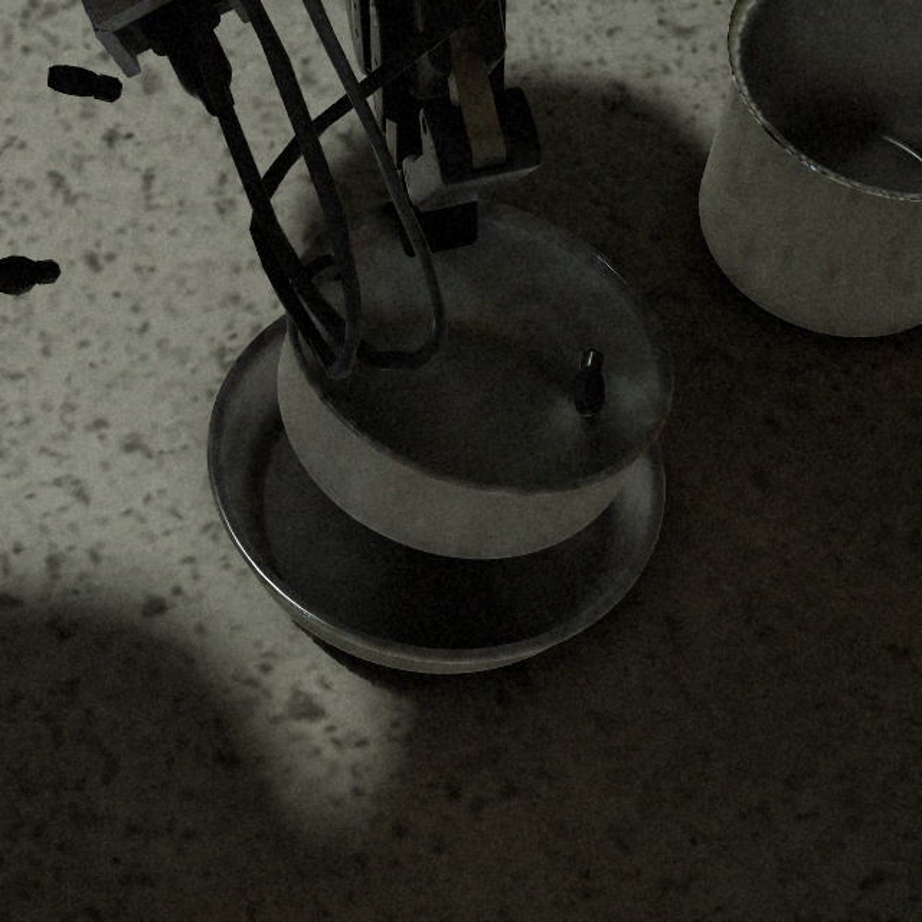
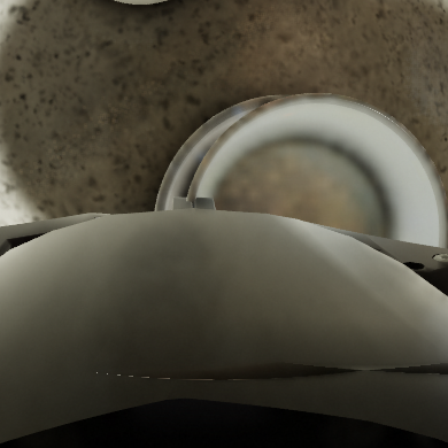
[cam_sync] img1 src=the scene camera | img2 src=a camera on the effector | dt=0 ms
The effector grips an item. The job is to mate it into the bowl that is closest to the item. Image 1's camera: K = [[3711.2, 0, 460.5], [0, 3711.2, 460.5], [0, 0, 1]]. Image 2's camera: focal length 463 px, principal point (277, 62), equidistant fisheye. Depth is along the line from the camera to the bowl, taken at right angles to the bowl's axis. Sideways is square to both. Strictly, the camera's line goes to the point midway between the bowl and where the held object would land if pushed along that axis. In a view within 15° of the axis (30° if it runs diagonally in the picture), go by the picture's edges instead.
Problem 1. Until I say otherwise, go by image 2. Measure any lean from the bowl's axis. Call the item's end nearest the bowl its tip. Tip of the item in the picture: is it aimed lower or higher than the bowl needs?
lower
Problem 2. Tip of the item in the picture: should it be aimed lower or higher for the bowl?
higher
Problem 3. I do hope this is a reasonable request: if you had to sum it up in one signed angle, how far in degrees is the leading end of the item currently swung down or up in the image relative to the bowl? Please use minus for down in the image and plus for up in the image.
-5°
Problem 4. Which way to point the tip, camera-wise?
Toward the camera.
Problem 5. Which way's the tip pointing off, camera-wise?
Away from the camera.
